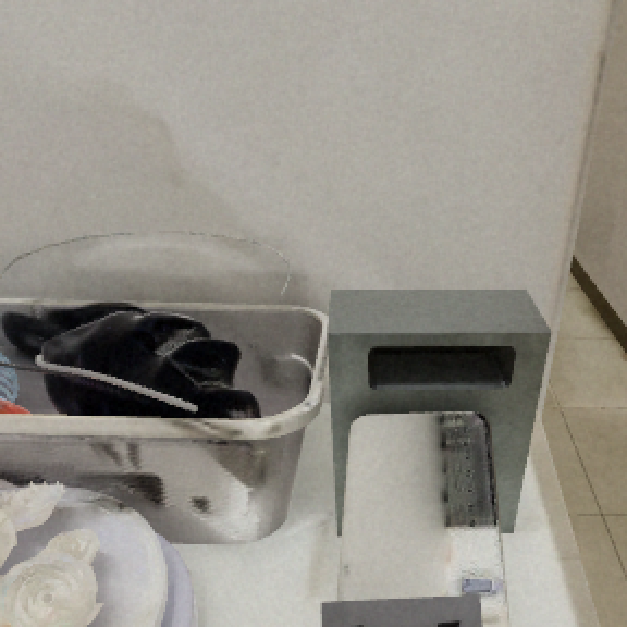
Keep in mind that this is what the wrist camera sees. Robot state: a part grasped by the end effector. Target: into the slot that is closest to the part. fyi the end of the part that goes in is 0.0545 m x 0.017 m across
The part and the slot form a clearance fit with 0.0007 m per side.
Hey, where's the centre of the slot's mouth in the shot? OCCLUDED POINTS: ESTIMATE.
(441, 368)

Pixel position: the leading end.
(419, 422)

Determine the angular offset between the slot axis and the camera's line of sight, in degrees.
29°

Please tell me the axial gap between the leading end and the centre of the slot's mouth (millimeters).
5.2 mm

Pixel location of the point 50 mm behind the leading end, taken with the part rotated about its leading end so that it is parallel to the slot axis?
(432, 505)

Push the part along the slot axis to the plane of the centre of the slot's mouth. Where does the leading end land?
(418, 415)

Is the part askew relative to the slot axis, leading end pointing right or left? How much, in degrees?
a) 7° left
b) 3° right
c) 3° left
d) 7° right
d

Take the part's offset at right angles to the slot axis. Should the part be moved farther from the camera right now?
No

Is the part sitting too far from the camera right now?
Yes

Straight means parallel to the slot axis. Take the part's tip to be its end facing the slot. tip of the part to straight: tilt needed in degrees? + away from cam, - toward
+20°

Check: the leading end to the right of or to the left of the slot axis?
left

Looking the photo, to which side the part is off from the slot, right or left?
Left

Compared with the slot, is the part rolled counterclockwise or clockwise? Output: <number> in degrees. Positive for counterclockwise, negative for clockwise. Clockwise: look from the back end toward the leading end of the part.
6

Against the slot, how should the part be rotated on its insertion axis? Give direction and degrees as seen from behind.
Clockwise 6°
